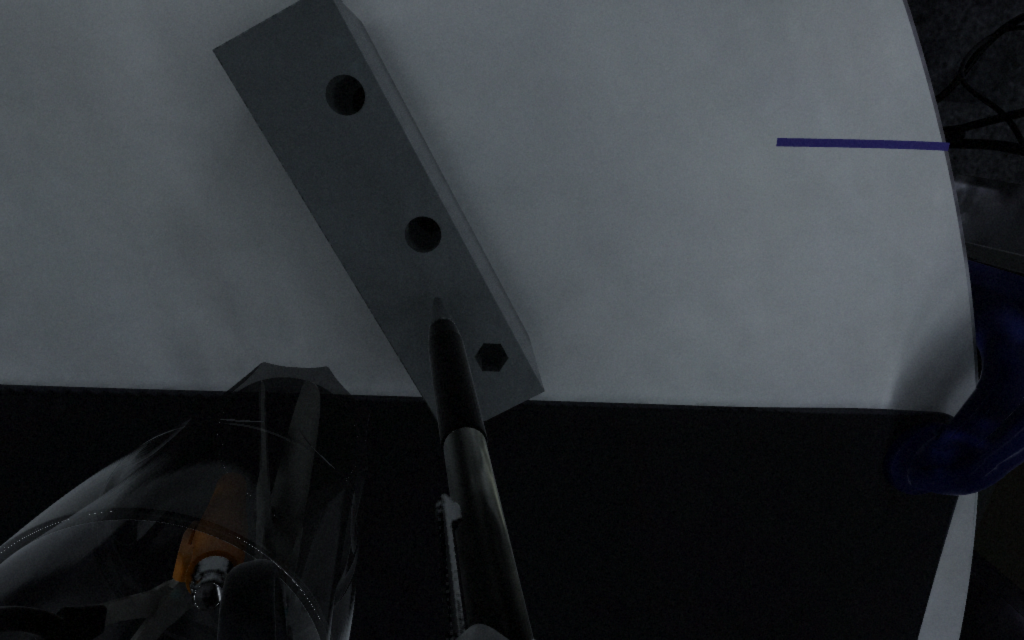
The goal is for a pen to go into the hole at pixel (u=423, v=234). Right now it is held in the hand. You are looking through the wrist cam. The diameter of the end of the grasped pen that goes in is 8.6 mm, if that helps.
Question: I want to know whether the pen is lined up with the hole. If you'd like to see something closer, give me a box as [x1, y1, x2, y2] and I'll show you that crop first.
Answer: [310, 140, 580, 410]
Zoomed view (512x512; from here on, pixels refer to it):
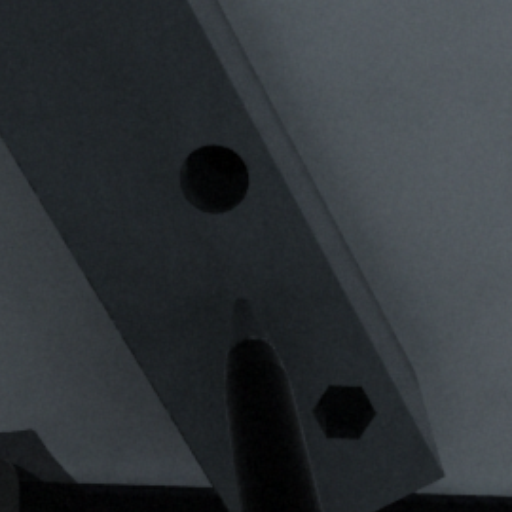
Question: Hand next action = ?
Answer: Swing the pen's rear end 7° left and 9° up in the image, pivoting on its leading end. Move the pen 3.5 mm left and 17.8 mm up in the image. Then guide it straight in.
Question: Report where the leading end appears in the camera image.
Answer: (241, 304)
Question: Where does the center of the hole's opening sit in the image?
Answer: (214, 179)
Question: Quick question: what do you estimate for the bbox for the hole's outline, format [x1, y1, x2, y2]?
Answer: [179, 145, 248, 213]
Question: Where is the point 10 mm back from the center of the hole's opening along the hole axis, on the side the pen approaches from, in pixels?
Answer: (209, 190)
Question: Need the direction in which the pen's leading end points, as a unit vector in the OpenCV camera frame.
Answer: [-0.18, -0.42, 0.89]
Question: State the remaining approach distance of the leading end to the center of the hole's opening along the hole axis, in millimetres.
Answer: Unclear when looking along the axis: about 0 to 13 mm. A side view would settle it.
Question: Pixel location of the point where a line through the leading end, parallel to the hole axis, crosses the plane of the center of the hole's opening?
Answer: (242, 298)
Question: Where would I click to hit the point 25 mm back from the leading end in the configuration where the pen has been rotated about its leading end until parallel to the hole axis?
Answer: (231, 353)
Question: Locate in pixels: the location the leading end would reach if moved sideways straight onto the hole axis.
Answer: (212, 183)
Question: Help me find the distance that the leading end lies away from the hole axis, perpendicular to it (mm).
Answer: 18.2
